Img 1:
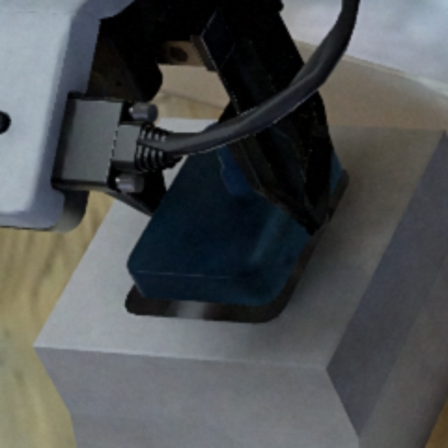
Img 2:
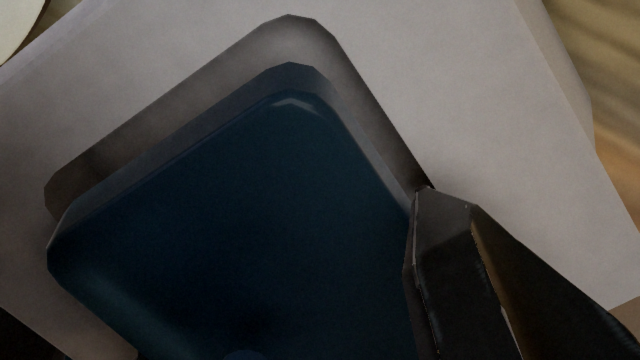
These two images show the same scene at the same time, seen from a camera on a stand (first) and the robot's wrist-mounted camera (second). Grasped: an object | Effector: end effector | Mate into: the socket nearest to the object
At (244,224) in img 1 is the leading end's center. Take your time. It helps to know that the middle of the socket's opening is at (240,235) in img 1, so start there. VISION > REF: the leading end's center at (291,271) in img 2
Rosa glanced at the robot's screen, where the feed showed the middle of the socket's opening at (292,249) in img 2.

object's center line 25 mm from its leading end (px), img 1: (212,162)
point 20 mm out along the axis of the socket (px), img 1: (216,185)
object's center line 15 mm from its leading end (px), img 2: (293,339)
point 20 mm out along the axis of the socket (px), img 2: (293,341)
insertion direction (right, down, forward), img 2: [-0.04, -0.54, 0.84]
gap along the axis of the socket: 2.6 mm
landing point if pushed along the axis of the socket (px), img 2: (291,260)
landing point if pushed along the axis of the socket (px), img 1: (247,230)

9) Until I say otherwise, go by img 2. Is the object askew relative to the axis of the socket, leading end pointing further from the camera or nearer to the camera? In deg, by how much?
further, 1°

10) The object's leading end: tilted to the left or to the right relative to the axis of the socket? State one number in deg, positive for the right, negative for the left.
0

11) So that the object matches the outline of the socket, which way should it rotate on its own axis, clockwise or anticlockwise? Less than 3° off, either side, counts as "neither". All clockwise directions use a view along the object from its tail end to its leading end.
neither

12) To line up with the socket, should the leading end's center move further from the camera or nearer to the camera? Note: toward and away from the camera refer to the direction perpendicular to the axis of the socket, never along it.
nearer

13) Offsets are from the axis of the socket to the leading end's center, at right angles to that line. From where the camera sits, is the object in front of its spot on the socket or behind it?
behind

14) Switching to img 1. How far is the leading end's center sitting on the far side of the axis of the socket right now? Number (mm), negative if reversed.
+0.5
